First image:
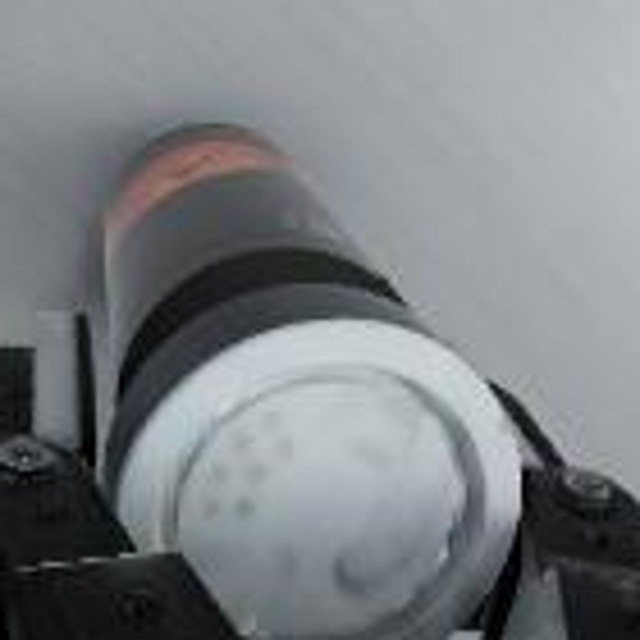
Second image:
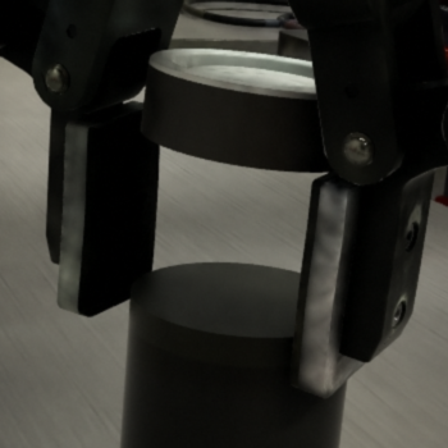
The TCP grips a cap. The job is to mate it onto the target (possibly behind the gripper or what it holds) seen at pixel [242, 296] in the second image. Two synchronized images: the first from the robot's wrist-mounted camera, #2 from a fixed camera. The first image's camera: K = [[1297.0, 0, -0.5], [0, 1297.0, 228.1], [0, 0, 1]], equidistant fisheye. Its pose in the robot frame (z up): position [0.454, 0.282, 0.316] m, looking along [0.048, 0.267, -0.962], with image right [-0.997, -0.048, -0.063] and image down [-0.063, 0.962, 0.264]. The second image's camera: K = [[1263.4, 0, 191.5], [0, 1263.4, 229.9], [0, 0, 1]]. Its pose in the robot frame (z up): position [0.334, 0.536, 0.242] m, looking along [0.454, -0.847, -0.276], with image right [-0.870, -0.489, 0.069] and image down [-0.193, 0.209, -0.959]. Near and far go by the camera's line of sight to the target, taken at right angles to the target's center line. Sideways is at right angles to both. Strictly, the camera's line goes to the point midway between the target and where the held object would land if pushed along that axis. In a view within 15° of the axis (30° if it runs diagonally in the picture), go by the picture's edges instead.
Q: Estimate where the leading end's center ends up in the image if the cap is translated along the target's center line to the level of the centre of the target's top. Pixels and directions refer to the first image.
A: (263, 373)
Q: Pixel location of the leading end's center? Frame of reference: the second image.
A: (254, 142)
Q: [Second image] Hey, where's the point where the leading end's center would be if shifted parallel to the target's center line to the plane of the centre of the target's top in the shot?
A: (242, 288)
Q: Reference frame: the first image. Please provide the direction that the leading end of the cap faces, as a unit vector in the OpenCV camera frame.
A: [0.01, -0.24, 0.97]
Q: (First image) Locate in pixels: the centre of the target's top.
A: (277, 403)
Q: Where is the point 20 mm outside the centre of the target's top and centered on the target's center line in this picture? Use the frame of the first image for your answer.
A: (301, 474)
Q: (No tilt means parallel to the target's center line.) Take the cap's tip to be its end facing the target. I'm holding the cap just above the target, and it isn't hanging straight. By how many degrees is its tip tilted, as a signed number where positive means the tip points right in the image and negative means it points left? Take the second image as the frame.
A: -3°
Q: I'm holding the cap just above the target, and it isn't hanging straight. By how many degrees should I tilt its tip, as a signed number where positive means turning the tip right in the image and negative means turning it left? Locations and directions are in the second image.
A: 3°
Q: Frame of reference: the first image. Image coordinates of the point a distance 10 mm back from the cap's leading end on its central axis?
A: (316, 512)
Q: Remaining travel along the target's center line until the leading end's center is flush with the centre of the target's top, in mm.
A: 27 mm
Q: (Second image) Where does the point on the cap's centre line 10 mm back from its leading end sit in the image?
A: (262, 86)
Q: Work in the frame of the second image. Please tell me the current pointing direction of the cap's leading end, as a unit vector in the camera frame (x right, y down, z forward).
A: [-0.12, 0.95, 0.28]
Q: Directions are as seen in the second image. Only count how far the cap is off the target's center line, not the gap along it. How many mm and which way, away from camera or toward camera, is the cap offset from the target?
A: 5 mm away from the camera.
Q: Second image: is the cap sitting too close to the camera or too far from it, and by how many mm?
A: too far from the camera, 5 mm
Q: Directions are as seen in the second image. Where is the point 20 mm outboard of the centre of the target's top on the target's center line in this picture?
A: (252, 188)
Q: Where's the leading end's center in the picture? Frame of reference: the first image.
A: (296, 470)
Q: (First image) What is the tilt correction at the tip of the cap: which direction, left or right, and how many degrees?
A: Right, 3°
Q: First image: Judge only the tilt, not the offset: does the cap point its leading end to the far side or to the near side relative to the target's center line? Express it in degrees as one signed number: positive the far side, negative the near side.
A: 0
